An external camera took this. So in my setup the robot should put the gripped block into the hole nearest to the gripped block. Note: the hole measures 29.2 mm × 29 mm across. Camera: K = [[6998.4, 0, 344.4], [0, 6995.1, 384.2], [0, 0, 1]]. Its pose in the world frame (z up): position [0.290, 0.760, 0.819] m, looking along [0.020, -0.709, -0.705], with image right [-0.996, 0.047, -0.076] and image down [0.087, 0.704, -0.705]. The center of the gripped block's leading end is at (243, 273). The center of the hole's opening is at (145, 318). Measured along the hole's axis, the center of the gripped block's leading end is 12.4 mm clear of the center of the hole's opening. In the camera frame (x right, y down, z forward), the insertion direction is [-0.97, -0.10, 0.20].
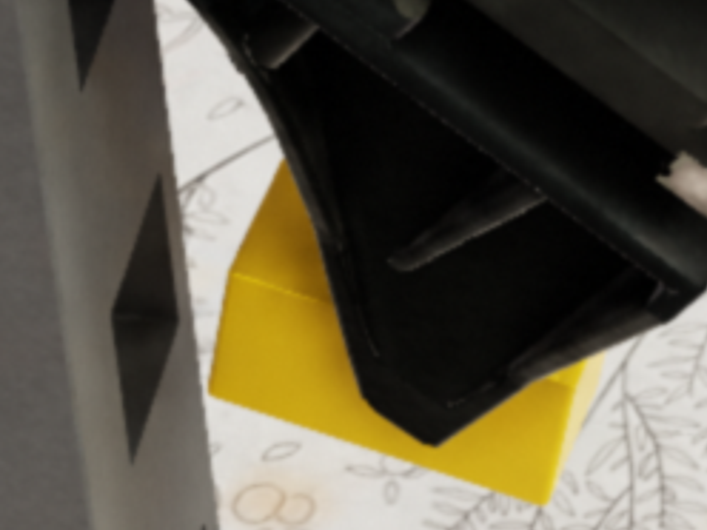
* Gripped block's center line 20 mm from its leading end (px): (381, 319)
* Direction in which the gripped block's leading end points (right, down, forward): [-0.94, -0.31, 0.12]
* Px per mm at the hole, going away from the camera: 1.7
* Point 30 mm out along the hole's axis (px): (359, 339)
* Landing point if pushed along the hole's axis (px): (156, 265)

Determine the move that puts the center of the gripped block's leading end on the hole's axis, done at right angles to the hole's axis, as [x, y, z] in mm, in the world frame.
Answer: [1.9, 7.2, -3.0]

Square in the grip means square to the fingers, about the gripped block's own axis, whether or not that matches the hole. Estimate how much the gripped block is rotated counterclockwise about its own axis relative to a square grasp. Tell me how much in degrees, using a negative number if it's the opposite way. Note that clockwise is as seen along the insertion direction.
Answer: -1

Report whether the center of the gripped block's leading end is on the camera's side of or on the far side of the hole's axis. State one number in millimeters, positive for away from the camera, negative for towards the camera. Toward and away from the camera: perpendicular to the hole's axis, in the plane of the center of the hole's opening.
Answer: +3.1

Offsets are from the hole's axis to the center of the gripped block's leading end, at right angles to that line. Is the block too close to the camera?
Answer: No.

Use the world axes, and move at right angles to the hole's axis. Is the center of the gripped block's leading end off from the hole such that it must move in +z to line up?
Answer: No

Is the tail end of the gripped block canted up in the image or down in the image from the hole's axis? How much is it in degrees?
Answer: 13 deg down

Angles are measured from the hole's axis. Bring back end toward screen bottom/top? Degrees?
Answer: Toward screen top, 13°

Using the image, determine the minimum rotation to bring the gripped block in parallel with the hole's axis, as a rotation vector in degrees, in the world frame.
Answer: [3, 12, 6]

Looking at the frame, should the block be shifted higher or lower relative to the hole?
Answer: Lower

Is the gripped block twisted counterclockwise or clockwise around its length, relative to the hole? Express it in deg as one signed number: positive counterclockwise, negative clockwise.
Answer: -1

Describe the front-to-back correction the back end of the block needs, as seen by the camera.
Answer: Leaning toward the camera

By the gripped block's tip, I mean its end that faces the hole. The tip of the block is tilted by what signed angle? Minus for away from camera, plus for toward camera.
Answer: +5°
